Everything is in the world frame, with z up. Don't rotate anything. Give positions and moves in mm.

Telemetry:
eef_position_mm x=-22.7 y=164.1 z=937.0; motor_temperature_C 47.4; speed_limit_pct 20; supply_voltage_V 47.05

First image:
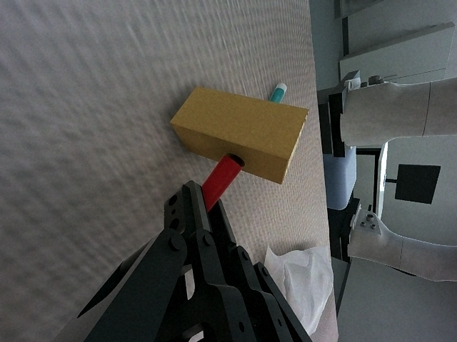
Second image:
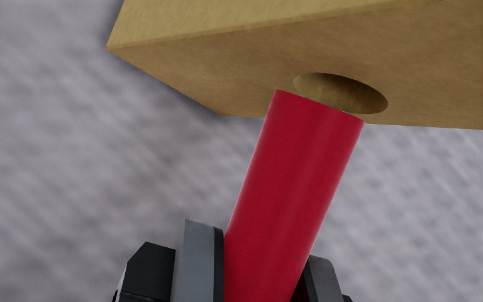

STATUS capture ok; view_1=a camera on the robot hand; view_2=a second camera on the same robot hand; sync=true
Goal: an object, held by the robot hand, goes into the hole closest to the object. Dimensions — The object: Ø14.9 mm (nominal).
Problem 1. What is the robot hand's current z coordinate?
937.0 mm
